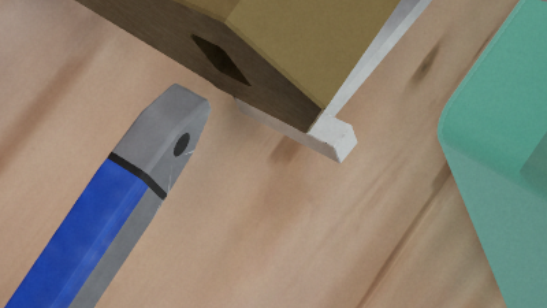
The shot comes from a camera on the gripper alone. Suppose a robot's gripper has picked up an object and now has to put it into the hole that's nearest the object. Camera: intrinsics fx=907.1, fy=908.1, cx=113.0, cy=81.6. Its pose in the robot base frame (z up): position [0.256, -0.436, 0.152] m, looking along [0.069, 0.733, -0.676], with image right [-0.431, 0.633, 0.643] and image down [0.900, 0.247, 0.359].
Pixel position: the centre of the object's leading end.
(194, 93)
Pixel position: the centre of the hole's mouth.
(220, 59)
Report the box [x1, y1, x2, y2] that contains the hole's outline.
[185, 30, 253, 88]
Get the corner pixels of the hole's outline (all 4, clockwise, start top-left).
(185, 30), (222, 47), (253, 88), (217, 70)
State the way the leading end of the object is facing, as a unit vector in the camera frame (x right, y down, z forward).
[0.56, -0.81, 0.16]
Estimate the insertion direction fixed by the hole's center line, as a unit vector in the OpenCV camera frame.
[0.59, -0.80, 0.13]
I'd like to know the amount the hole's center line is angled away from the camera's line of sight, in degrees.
77.2 degrees
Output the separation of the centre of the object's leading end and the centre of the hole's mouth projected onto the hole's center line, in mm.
7 mm
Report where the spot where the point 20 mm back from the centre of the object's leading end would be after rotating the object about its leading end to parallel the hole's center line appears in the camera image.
(117, 200)
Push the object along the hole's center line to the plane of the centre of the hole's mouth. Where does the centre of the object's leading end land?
(220, 56)
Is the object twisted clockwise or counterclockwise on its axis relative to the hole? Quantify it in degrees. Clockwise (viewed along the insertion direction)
clockwise, 11.8 degrees
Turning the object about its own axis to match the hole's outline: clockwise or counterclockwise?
counterclockwise
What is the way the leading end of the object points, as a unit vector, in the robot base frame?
[-0.96, 0.27, -0.04]
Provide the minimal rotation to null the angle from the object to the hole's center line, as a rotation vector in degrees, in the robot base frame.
[1, 2, 0]
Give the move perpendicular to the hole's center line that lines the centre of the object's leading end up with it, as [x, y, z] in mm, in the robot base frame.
[0.5, 1.9, -1.3]
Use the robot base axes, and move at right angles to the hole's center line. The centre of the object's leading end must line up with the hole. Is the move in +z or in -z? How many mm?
-z, 1 mm
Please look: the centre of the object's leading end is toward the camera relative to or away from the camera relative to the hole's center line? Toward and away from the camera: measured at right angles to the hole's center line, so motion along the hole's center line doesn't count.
toward
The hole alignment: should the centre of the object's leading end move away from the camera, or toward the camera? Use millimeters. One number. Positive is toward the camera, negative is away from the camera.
-2
